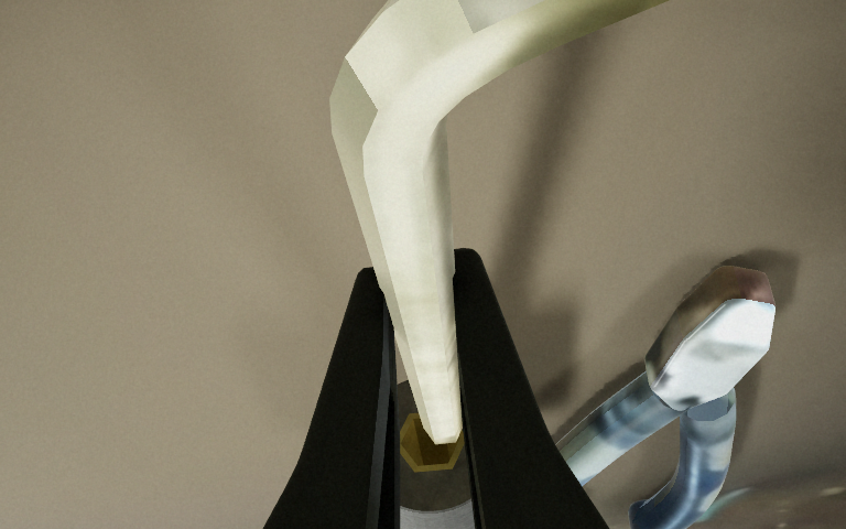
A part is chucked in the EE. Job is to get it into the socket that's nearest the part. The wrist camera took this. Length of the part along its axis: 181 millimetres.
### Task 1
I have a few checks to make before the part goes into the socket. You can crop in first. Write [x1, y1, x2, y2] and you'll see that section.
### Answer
[370, 329, 570, 529]
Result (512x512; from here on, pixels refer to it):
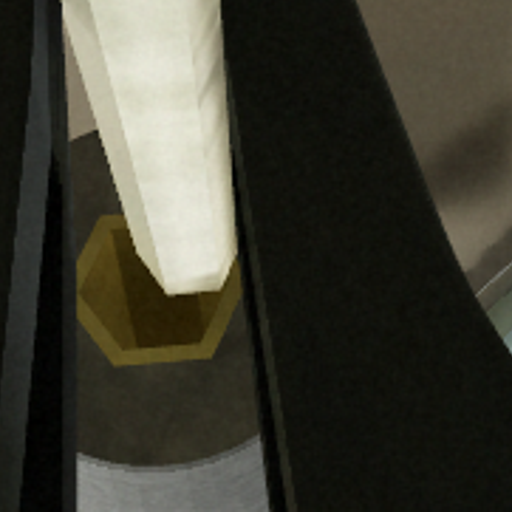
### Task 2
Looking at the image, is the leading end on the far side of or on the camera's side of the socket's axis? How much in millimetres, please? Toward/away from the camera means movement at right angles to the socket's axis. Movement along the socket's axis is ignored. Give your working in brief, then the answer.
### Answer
Leading end at x=189, y=246, socket at x=154, y=285
Gap along the axis ≈ 2.4 mm
Pushed straight in, it lands at x=191, y=257
Its miss has a component of 21.1 px away from the camera
Scale that way ≈ 10.17 px/mm
Offset = 21.1 / 10.17 = 2.1 mm
=> far side, 2.1 mm
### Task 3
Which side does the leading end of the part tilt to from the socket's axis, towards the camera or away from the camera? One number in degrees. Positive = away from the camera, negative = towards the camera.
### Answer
+16
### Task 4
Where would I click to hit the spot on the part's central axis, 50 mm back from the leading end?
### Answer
x=170, y=131
